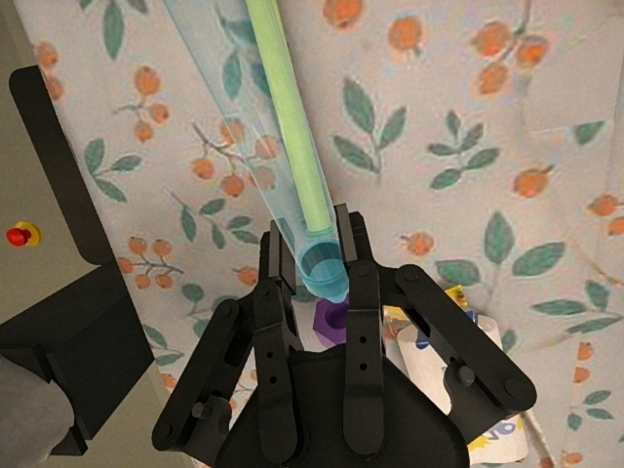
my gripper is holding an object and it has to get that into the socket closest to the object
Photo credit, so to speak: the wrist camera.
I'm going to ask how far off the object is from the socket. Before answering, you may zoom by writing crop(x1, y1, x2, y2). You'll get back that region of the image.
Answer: crop(230, 190, 390, 350)
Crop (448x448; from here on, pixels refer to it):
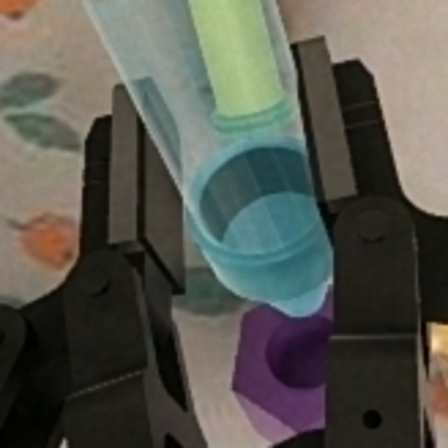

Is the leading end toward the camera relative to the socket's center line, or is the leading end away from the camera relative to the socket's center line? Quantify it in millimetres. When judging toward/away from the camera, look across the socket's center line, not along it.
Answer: toward, 4.3 mm

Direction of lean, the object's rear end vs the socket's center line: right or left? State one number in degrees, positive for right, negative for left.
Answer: -0.8

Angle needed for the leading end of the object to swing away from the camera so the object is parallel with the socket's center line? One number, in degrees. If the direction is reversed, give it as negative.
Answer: -0.3

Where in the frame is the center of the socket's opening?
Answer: (305, 350)

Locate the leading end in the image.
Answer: (302, 297)

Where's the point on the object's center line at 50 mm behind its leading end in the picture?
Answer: (251, 172)

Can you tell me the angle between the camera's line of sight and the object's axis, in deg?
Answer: 32.0°

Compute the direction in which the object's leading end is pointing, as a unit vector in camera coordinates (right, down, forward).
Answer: [0.26, 0.65, 0.71]

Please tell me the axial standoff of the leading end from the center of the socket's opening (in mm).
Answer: 32.0 mm

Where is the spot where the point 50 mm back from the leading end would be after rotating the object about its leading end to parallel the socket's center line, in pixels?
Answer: (254, 170)

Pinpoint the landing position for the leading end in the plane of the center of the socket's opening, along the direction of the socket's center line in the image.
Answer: (324, 358)
